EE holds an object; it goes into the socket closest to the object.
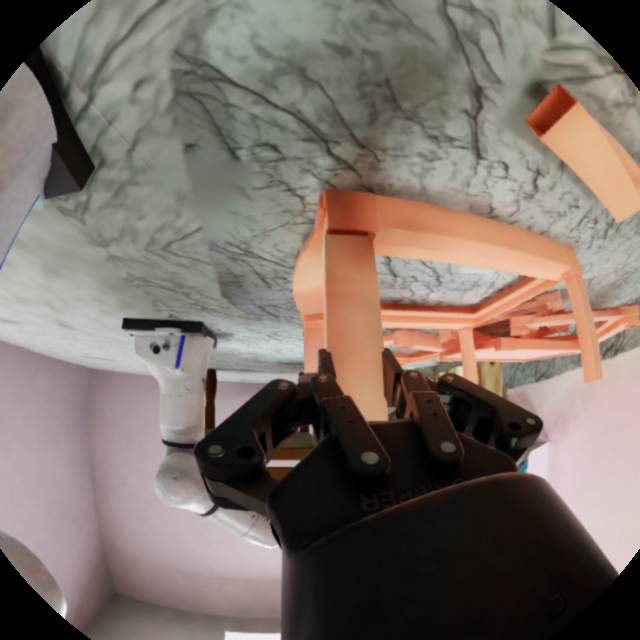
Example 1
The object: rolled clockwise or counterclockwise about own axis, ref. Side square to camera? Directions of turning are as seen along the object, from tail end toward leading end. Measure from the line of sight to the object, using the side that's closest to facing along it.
Clockwise
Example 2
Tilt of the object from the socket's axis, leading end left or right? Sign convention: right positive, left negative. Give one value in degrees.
0
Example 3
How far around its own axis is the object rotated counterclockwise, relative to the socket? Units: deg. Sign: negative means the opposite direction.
4
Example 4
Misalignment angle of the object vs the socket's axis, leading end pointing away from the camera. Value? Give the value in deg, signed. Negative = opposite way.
2
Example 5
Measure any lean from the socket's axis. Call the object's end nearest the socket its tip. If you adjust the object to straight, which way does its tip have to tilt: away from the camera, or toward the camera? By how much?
Toward the camera, 2 degrees
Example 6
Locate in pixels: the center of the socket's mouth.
(351, 238)
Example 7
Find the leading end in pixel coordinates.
(346, 242)
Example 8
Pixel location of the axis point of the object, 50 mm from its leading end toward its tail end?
(351, 304)
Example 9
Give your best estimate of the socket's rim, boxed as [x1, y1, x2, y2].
[325, 228, 378, 247]
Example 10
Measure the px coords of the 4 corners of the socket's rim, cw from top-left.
(329, 228), (378, 233), (370, 247), (325, 243)
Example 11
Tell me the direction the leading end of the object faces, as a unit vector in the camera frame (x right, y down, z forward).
[-0.01, -0.95, 0.32]
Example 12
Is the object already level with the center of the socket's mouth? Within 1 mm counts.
No
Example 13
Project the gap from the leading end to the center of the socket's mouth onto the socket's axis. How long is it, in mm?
5.1 mm
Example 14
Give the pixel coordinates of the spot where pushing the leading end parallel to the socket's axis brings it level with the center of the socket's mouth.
(346, 237)
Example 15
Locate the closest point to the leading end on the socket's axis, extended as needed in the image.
(351, 243)
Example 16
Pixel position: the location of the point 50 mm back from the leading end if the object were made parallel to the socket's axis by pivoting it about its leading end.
(350, 305)
